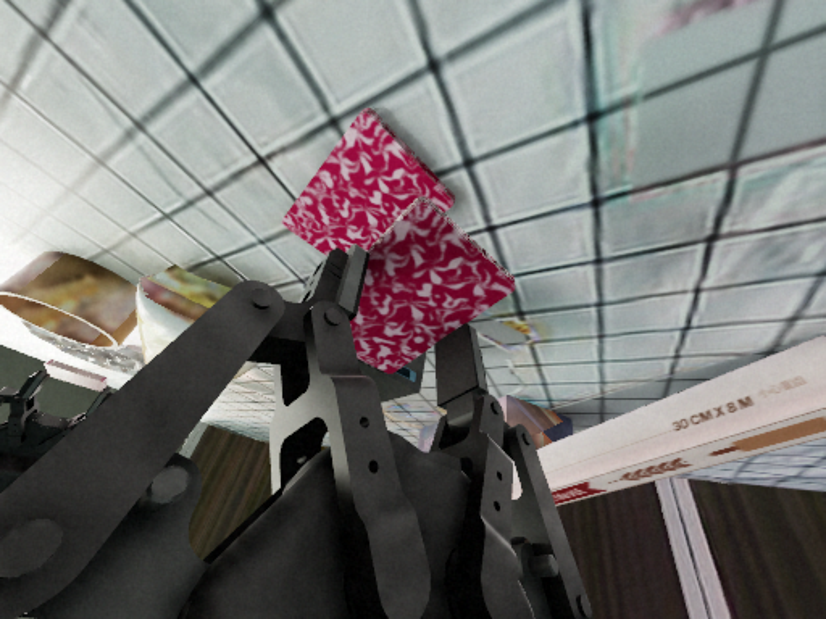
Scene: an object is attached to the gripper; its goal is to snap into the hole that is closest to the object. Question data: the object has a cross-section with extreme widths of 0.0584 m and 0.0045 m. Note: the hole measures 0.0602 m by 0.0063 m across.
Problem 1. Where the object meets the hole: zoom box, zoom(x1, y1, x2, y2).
zoom(70, 10, 520, 460)
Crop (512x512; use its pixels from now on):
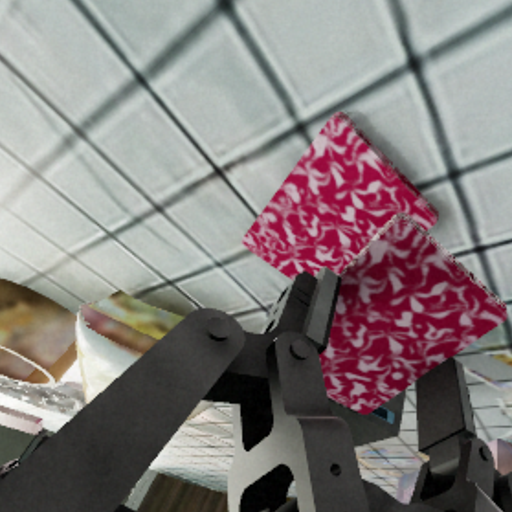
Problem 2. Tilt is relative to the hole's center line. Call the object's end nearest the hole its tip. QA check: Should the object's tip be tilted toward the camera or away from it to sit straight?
The tip should be tilted 10° away from the camera.
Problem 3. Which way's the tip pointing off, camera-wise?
Toward the camera.
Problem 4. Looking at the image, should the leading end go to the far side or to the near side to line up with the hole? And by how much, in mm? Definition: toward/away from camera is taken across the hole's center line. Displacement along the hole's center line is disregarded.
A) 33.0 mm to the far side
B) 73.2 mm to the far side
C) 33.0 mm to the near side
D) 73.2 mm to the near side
A
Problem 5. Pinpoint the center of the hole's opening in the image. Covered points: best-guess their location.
[349, 395]
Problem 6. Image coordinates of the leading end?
[317, 388]
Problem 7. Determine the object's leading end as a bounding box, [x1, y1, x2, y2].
[263, 357, 364, 415]
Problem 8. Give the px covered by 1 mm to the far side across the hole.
1.4
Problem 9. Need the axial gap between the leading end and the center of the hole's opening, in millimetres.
22.5
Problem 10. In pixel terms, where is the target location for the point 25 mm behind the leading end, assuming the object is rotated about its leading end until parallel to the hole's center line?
[347, 372]
